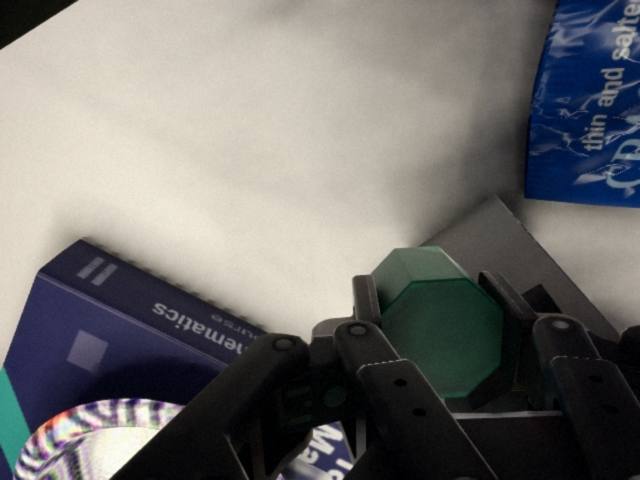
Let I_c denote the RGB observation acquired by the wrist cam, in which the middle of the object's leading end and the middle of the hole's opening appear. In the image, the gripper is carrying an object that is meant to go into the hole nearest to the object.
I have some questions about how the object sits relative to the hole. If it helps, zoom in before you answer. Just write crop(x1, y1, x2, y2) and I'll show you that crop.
crop(270, 110, 640, 480)
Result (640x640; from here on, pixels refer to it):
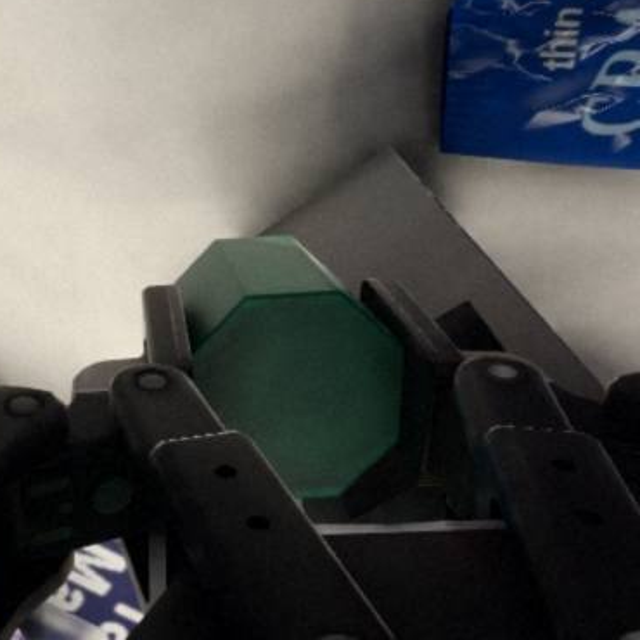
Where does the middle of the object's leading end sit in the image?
(341,416)
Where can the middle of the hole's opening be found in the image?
(414,401)
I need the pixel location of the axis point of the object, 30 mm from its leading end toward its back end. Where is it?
(227,317)
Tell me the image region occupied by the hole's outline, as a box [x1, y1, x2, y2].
[310, 298, 553, 521]
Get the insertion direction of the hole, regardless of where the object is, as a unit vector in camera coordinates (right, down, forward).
[0.63, 0.74, 0.25]
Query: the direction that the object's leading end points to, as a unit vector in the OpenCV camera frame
[0.75, 0.64, 0.14]
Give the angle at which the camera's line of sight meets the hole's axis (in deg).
54°
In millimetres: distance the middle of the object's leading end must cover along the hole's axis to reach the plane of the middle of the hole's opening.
9 mm
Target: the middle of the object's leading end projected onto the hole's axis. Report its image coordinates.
(388,368)
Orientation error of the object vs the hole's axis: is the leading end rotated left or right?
Right
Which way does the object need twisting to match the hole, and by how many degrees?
Clockwise, 8°
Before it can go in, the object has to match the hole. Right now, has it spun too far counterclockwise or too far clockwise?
counterclockwise
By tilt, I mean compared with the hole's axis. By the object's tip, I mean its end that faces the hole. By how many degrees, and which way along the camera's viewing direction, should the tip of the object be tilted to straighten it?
5° away from the camera
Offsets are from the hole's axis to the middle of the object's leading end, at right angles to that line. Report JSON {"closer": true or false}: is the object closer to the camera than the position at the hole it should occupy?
{"closer": true}
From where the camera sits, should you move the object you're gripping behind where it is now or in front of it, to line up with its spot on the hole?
Behind
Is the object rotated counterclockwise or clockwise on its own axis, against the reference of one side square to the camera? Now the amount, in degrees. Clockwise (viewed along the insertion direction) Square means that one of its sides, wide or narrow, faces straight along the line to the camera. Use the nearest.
Clockwise, 9°
